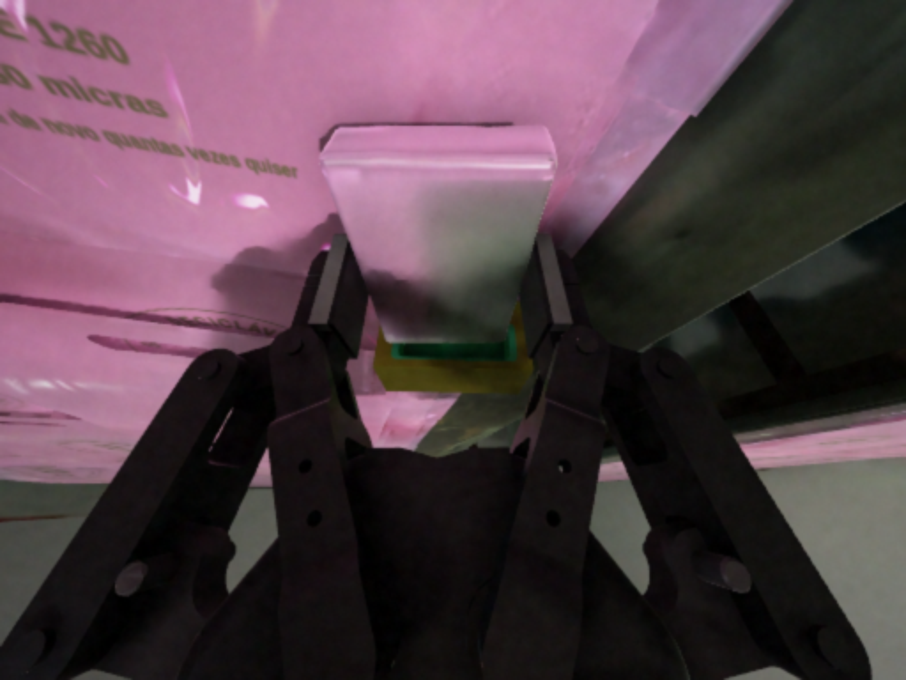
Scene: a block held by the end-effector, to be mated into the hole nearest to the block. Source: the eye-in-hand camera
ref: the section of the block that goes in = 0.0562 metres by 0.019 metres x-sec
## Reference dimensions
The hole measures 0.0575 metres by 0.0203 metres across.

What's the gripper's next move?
Tilt the block's back end 3° to the near side, pivoting on its leading end. Shift the block 4.6 mm right and 0.6 mm to the far side. Then guide it straight in.
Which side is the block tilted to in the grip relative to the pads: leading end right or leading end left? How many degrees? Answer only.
0°
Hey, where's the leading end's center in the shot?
[445, 328]
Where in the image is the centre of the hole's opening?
[454, 340]
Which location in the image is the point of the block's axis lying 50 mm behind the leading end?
[442, 242]
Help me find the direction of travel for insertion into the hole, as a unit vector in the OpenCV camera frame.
[-0.02, 0.49, 0.87]
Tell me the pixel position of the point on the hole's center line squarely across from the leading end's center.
[455, 327]
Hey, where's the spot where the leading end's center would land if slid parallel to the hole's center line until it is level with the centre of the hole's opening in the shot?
[445, 341]
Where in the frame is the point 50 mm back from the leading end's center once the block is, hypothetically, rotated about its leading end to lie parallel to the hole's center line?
[444, 247]
